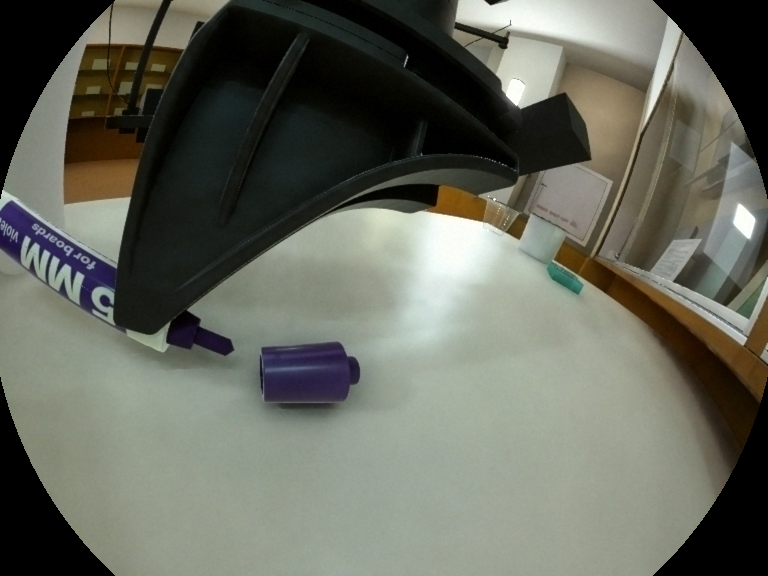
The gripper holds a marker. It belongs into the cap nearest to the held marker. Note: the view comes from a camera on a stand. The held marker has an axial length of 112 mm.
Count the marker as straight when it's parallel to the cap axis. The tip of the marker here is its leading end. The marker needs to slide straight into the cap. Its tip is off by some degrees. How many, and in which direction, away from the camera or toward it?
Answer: 6.6 degrees, away from the camera.
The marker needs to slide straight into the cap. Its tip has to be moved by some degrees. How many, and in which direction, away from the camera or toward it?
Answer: 6.6 degrees, toward the camera.
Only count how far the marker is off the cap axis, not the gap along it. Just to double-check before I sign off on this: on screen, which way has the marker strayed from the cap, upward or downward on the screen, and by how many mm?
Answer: Upward, 6.7 mm
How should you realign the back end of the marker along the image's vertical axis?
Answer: Tilt it down
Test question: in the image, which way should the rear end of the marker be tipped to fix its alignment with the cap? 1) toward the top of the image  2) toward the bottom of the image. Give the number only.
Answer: 2
